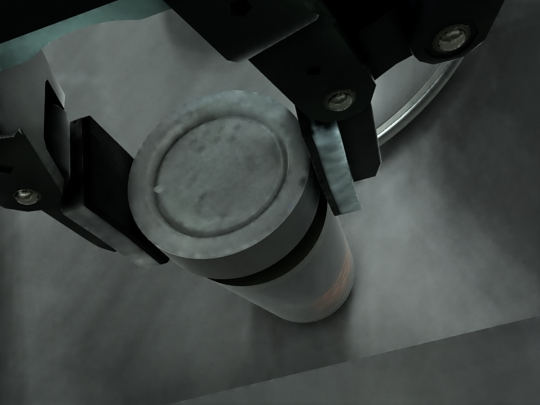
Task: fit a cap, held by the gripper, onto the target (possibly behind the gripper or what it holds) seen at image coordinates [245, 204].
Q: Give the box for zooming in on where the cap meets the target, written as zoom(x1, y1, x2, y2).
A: zoom(100, 115, 390, 405)
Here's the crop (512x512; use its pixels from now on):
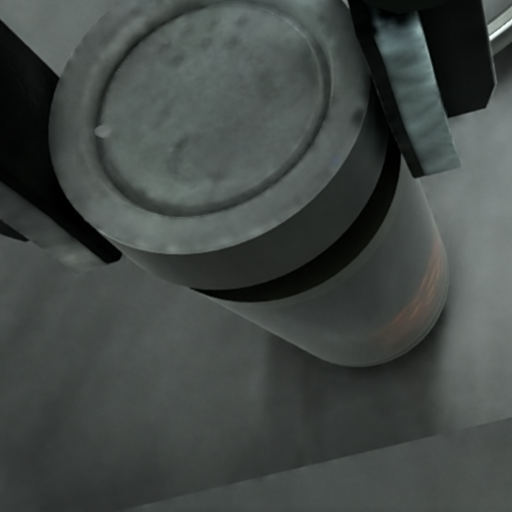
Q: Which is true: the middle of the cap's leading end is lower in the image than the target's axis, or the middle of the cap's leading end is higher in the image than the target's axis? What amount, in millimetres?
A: lower, 0.6 mm
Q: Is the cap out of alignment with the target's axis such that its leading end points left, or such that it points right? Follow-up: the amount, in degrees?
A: right, 2°
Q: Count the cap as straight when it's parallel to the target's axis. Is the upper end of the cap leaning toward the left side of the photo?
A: Yes
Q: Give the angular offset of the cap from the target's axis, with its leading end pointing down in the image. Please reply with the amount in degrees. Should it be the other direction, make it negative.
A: 9
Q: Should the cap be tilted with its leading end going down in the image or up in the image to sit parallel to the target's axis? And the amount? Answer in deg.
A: up, 9°
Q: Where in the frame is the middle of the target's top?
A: (257, 158)
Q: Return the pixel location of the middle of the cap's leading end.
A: (235, 141)
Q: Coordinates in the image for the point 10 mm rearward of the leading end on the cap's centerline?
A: (209, 104)
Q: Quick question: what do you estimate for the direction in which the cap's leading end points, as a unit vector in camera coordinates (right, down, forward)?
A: [0.26, 0.45, 0.86]
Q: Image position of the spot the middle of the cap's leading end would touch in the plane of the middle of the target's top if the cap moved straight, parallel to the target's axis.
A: (254, 162)
